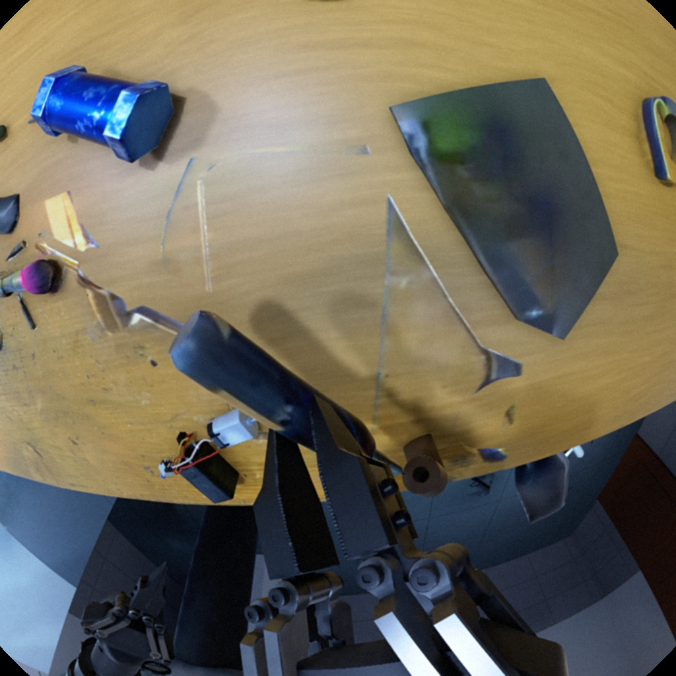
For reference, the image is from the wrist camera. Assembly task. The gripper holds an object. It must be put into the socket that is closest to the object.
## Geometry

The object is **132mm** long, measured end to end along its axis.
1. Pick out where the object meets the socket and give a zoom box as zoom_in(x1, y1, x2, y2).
zoom_in(360, 430, 460, 530)
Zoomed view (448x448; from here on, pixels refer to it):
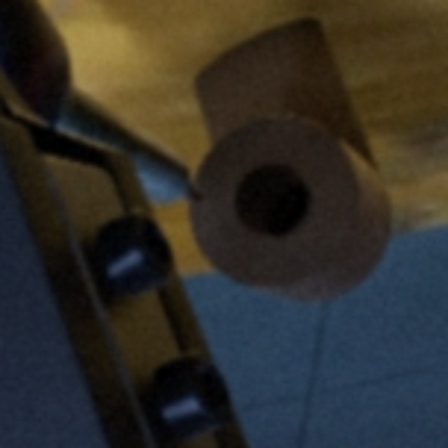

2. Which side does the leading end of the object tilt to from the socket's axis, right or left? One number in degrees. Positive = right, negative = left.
+9.0

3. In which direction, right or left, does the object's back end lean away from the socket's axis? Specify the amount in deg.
Left, 9.0 degrees

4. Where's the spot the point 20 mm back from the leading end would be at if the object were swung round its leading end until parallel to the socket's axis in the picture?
[142, 167]

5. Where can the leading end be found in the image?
[200, 197]

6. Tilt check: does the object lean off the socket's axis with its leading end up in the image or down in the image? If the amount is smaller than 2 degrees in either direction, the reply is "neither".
Down

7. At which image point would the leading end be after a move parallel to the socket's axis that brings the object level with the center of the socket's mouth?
[206, 200]

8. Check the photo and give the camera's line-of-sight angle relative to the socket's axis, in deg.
18.7 degrees

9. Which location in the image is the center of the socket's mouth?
[271, 200]

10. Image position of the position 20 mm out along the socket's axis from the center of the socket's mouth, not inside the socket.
[221, 171]

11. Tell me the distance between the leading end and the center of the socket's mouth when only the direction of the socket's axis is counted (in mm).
2.4 mm

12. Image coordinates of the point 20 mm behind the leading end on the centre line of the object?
[115, 150]
